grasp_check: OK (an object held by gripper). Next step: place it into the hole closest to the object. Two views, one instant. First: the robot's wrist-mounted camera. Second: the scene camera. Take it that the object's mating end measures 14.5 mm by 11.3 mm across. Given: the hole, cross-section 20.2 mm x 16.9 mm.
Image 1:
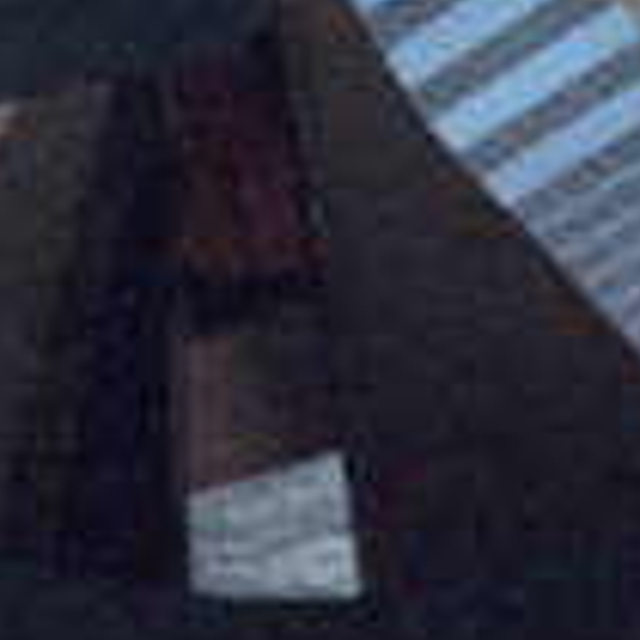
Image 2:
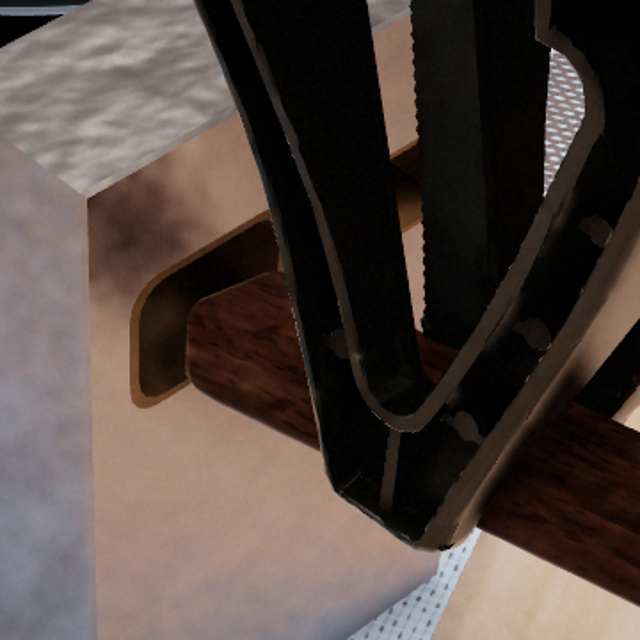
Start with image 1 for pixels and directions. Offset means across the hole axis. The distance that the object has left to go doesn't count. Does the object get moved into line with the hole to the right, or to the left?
left
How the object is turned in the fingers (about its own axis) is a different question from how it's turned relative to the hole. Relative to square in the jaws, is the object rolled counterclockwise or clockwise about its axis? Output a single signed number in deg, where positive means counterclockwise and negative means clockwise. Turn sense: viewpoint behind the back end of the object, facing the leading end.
0
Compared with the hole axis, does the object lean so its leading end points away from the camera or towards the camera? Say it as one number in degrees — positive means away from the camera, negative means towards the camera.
12
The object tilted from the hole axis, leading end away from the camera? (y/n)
yes
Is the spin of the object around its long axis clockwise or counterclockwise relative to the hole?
clockwise
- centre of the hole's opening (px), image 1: (246, 248)
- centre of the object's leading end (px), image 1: (264, 230)
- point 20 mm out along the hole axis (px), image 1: (217, 116)
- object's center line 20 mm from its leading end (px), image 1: (238, 127)
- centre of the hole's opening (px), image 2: (209, 309)
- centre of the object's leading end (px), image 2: (228, 324)
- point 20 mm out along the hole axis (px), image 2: (342, 407)
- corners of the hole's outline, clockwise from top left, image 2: (139, 293), (281, 208), (274, 324), (139, 409)
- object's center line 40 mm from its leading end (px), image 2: (536, 468)
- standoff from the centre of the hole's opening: 5 mm
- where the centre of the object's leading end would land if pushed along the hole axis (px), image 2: (196, 301)
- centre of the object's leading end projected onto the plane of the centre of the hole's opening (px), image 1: (270, 260)
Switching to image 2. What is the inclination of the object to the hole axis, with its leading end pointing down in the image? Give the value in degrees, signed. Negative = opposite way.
9
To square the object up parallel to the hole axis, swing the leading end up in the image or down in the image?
up
